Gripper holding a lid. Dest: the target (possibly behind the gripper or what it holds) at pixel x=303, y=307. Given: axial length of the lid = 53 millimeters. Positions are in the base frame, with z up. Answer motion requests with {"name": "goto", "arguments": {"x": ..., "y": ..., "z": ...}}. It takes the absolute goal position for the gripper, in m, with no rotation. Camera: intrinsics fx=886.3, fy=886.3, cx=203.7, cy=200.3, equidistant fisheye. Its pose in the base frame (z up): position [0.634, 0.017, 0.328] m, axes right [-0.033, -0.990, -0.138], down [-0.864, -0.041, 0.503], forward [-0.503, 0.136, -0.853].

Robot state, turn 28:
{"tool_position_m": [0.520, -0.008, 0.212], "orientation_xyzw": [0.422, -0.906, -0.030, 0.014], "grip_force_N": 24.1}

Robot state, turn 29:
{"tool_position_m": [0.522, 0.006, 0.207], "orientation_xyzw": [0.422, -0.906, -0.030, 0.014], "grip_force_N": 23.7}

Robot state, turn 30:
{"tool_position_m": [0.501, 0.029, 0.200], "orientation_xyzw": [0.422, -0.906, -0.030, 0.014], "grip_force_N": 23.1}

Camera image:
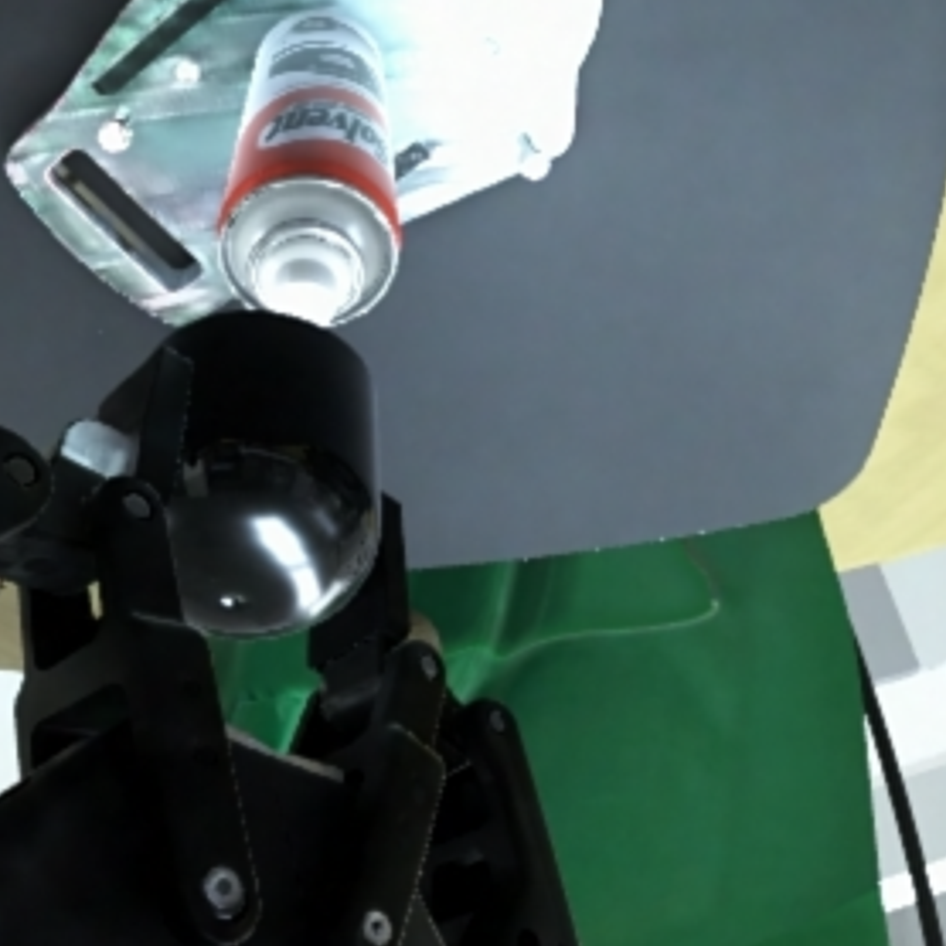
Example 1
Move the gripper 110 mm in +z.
{"name": "goto", "arguments": {"x": 0.501, "y": 0.029, "z": 0.310}}

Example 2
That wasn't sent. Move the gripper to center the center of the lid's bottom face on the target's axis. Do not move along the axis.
{"name": "goto", "arguments": {"x": 0.498, "y": 0.021, "z": 0.200}}

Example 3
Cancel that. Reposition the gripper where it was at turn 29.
{"name": "goto", "arguments": {"x": 0.522, "y": 0.006, "z": 0.207}}
